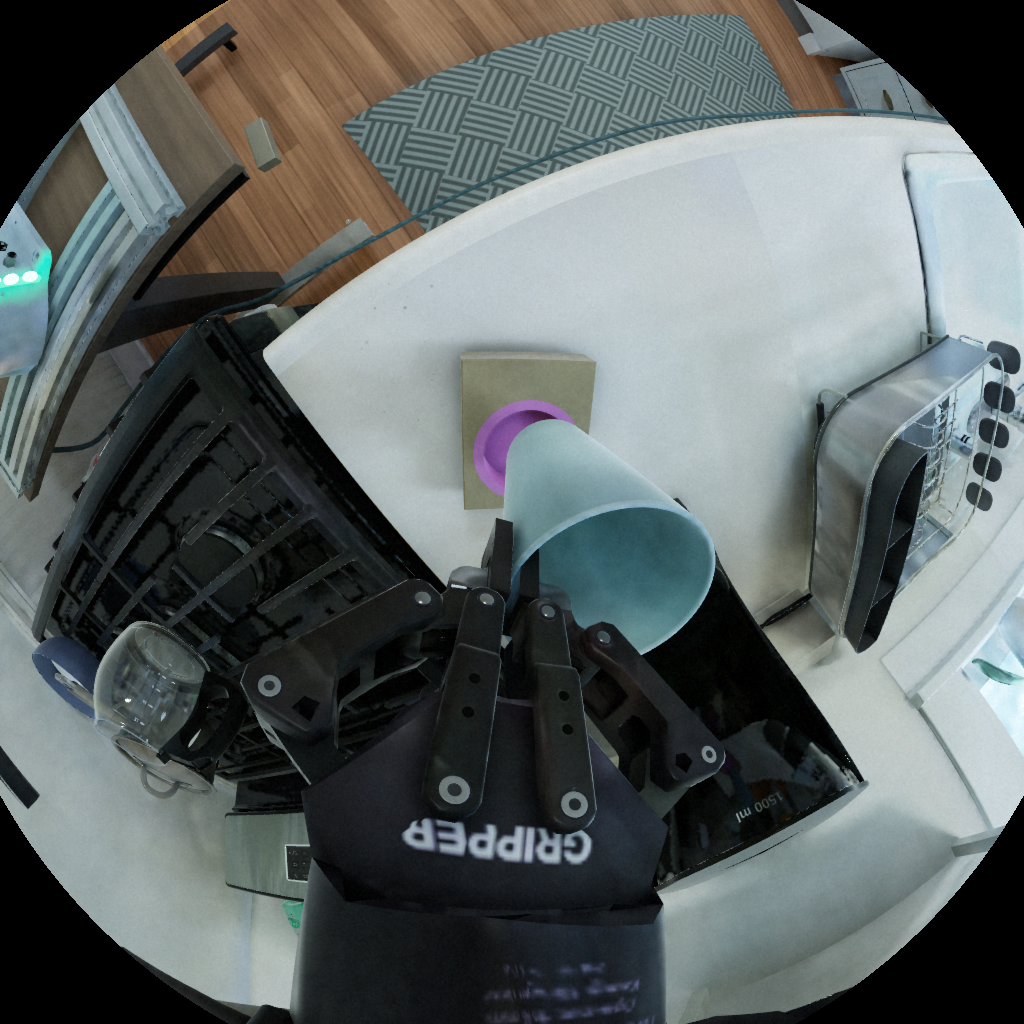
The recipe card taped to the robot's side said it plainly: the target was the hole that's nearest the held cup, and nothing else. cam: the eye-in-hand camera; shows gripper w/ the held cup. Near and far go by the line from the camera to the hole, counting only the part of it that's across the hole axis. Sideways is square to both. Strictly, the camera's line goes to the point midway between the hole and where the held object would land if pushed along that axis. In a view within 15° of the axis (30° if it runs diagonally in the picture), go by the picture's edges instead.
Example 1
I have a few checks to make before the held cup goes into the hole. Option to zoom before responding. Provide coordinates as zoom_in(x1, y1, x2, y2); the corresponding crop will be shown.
zoom_in(310, 270, 720, 680)
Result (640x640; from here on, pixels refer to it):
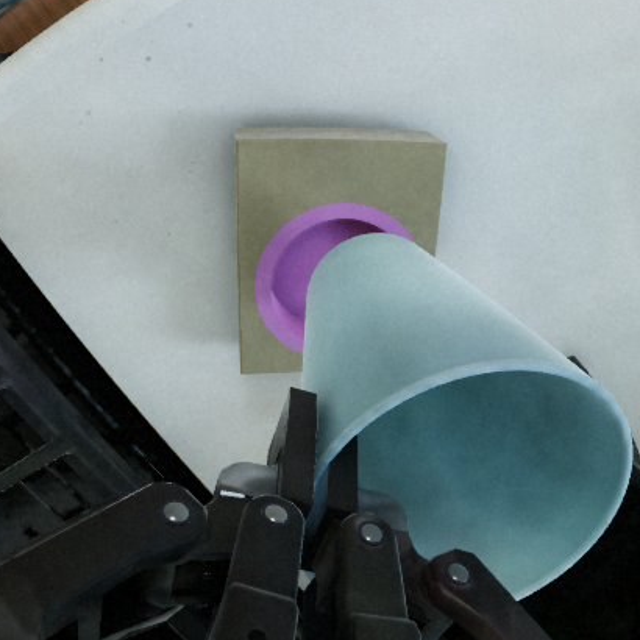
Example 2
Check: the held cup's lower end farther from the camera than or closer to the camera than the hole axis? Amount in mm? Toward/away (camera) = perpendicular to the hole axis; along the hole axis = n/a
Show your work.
Leading end at x=372, y=294, hole at x=340, y=285
Gap along the axis ≈ 39.9 mm
Pushed straight in, it lands at x=354, y=259
Its miss has a component of 17.5 px closer to the camera
Scale that way ≈ 1.92 px/mm
Offset = 17.5 / 1.92 = 9.1 mm
Final answer: Closer, 9.1 mm
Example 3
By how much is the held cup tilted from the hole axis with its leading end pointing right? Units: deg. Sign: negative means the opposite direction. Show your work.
Leading end at x=372, y=294
50 mm back along its center line: x=401, y=355
If it were straight, that would be at x=403, y=354
The difference has a component of 2.0 px left
At about 2.89 px/mm, that's 2.0 / 2.89 = 0.7 mm
Its back end leans asin(0.7 / 50) = 1° that way, so its leading end points right
Final answer: 1
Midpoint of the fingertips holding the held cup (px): x=310, y=427
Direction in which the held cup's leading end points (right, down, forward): [-0.12, -0.53, 0.84]
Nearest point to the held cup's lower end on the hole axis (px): x=356, y=323
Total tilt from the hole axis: 1 degree
